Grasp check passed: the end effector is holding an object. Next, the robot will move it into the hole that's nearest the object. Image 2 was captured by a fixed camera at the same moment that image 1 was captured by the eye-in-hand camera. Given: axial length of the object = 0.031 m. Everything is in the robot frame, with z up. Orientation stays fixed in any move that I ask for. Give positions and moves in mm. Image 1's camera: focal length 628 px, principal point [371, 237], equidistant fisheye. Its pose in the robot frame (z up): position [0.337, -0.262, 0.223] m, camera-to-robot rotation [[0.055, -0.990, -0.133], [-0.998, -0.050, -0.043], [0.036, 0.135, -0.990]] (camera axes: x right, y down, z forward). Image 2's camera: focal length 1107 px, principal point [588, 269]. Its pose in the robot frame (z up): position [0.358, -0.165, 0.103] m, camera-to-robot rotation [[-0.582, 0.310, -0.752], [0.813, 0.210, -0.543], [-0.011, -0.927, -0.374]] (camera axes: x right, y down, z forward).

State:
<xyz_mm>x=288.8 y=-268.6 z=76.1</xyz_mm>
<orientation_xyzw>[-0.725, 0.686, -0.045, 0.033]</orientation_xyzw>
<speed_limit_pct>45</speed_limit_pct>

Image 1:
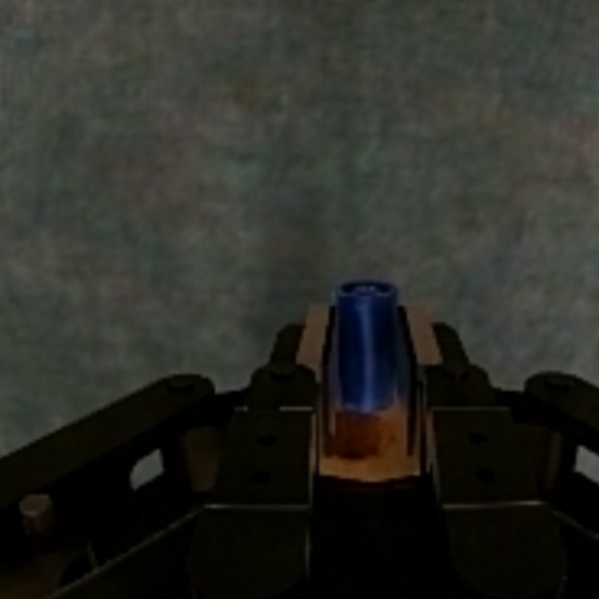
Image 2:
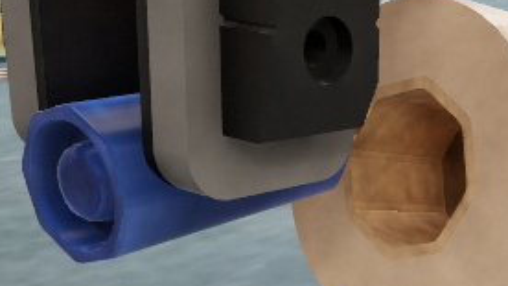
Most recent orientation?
[-0.725, 0.686, -0.045, 0.033]
